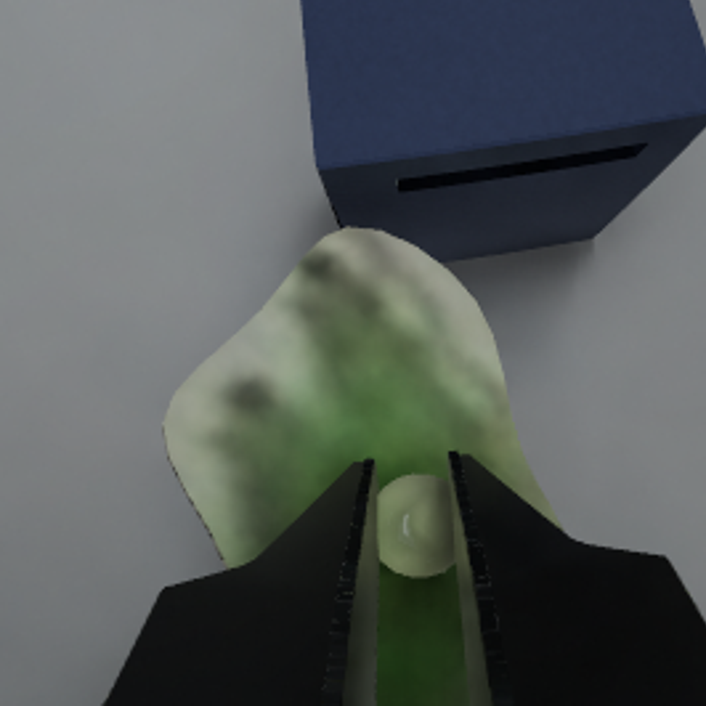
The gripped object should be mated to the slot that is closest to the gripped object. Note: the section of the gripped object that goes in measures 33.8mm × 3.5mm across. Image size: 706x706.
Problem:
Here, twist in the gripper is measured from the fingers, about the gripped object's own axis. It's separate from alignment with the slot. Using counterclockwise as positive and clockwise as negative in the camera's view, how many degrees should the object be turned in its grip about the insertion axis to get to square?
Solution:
+24°
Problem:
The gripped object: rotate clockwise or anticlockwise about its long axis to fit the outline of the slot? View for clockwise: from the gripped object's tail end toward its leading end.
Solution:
Anticlockwise
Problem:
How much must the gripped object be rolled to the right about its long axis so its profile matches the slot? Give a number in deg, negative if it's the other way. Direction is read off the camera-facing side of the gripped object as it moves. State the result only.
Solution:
-24
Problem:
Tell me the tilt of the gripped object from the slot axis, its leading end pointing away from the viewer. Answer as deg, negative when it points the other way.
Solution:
+12
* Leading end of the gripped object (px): (359, 233)
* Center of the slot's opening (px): (524, 168)
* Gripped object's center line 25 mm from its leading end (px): (379, 412)
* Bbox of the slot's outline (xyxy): [396, 142, 650, 192]
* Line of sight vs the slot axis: 74 degrees
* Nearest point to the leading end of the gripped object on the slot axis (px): (532, 212)
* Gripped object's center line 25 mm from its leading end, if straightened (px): (380, 416)
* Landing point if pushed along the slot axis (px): (354, 188)
